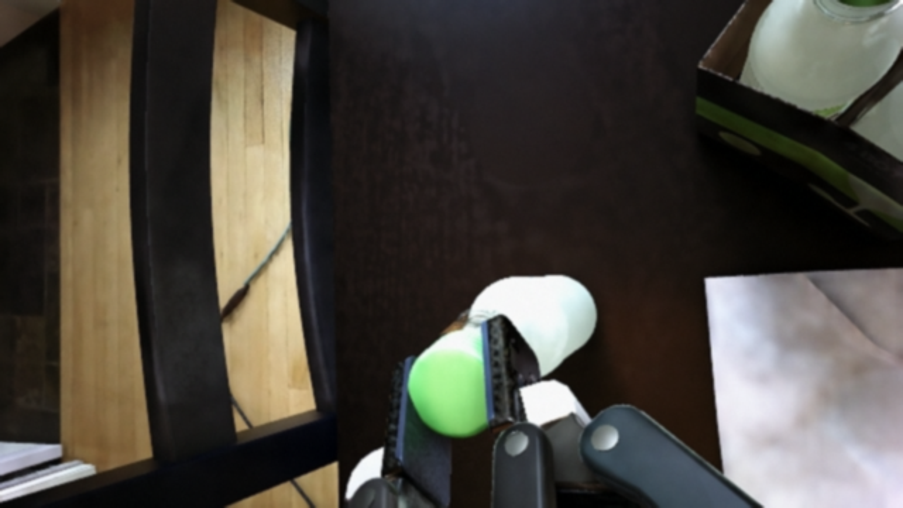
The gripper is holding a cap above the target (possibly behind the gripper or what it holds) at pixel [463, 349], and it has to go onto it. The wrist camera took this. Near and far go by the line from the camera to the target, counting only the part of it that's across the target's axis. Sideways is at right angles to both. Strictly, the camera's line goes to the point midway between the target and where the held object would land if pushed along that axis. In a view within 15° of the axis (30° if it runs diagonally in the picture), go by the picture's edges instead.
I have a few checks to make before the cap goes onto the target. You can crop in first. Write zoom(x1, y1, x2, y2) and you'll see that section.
zoom(360, 210, 580, 430)
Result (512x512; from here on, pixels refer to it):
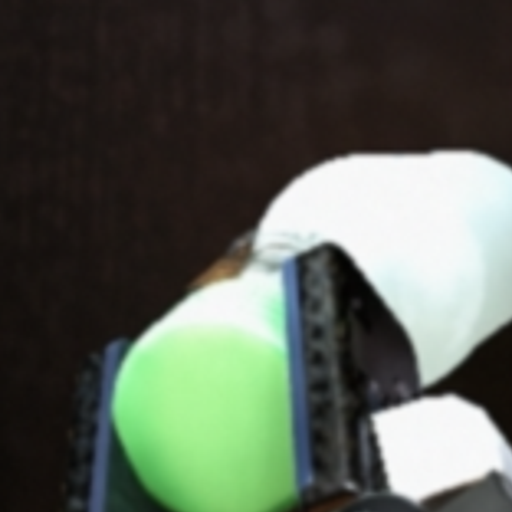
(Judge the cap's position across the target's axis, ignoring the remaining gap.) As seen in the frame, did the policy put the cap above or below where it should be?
Below
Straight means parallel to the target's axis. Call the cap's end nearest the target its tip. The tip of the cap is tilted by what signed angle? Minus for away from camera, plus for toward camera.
-3°
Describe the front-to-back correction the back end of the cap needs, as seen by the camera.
Leaning away from the camera
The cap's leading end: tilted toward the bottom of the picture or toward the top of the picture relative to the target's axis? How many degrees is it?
Up, 9 degrees
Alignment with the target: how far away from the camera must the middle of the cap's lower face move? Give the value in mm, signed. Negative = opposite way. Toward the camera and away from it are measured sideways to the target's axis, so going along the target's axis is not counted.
12.3
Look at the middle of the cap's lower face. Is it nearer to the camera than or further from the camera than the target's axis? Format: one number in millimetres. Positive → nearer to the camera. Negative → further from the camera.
12.3
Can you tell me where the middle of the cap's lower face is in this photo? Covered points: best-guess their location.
(255, 376)
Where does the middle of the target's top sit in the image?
(240, 324)
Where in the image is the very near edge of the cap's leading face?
(345, 336)
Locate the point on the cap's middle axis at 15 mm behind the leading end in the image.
(221, 415)
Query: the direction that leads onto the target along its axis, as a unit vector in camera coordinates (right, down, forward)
[0.40, 0.02, 0.92]
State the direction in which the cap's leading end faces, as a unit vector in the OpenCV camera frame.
[0.29, -0.09, 0.95]
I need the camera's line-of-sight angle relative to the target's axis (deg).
24 degrees
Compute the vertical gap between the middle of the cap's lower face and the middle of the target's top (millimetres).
30.0 mm
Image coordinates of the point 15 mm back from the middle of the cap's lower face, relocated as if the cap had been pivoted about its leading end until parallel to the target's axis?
(207, 400)
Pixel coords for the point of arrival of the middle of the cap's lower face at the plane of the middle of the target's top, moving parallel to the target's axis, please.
(329, 339)
